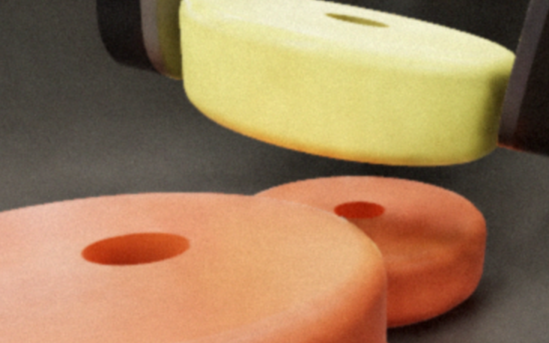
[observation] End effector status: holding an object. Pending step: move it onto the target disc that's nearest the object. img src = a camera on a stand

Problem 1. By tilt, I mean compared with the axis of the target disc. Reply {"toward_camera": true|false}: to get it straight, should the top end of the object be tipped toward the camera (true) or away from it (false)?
{"toward_camera": false}
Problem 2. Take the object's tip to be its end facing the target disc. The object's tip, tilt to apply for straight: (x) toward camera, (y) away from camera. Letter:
x
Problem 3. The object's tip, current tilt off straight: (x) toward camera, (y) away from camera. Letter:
y
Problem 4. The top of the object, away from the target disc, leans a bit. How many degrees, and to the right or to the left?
7° to the right
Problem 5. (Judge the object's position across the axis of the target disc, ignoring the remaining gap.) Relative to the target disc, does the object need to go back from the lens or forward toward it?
Back from the lens, 6.6 mm.
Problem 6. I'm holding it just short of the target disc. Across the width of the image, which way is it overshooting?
To the left.
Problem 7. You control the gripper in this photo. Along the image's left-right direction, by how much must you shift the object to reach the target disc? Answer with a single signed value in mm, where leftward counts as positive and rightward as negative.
-1.3 mm
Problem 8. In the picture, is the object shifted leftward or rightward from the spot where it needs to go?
It's shifted leftward.
